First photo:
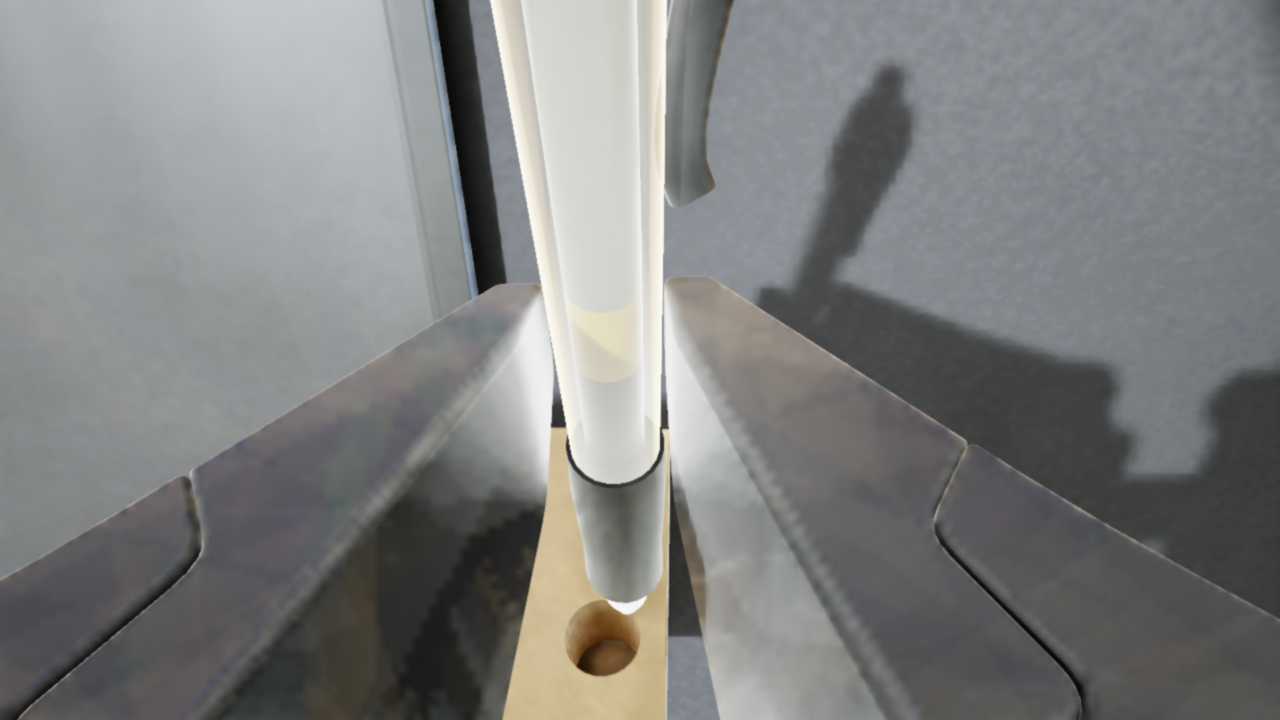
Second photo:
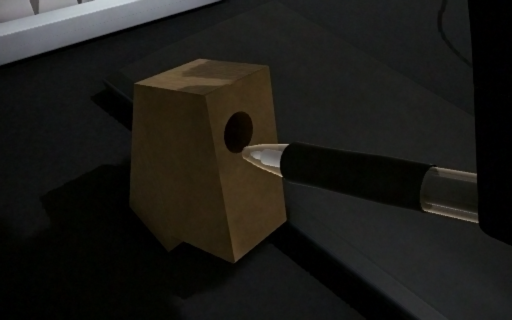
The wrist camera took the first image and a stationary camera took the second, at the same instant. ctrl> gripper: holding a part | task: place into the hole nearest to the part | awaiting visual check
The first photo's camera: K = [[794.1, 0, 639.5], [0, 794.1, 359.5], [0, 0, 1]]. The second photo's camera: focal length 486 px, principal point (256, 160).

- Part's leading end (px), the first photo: (627, 603)
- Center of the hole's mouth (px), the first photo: (602, 636)
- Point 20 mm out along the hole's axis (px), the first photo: (593, 591)
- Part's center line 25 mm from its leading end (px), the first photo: (622, 546)
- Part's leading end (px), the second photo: (246, 152)
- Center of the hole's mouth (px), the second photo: (238, 132)
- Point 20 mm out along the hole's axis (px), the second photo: (292, 144)
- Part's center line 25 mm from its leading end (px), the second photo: (316, 166)
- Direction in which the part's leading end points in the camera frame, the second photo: [-0.74, -0.15, 0.66]
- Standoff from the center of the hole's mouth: 6 mm
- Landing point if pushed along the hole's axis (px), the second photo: (231, 148)
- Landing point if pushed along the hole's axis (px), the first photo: (628, 616)
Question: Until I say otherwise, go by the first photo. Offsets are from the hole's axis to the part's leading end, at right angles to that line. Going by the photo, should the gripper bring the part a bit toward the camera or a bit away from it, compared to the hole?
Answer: A bit toward the camera, 3 mm.
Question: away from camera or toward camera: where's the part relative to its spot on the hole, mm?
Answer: away from camera, 3 mm
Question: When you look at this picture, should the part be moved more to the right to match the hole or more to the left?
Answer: left
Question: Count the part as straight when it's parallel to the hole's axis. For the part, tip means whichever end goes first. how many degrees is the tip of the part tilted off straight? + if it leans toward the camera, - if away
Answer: -4°
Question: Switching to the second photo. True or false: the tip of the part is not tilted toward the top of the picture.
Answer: True
